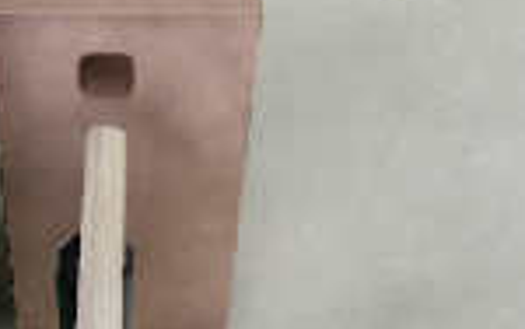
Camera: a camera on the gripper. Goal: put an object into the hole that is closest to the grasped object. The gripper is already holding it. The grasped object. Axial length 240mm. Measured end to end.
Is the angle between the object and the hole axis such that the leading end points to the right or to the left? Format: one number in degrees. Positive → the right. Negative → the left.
0

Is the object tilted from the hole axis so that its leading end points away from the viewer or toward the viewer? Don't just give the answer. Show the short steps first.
If it were straight, the object would be seen about 44° from end-on
It's seen about 39° from end-on
Its back end leans 44 - 39 = 5° toward the viewer, so its leading end points away from the viewer
So: away

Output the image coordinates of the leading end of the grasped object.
(106, 140)

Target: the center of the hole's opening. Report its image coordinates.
(106, 75)

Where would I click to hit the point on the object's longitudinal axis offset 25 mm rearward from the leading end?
(103, 223)

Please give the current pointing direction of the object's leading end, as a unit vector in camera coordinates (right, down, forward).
[0.05, -0.64, 0.77]

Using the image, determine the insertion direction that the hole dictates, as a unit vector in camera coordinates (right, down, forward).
[0.04, -0.71, 0.70]

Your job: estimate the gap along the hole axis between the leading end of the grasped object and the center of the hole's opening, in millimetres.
18.4

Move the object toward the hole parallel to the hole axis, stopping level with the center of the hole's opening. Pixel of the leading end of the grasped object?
(107, 81)
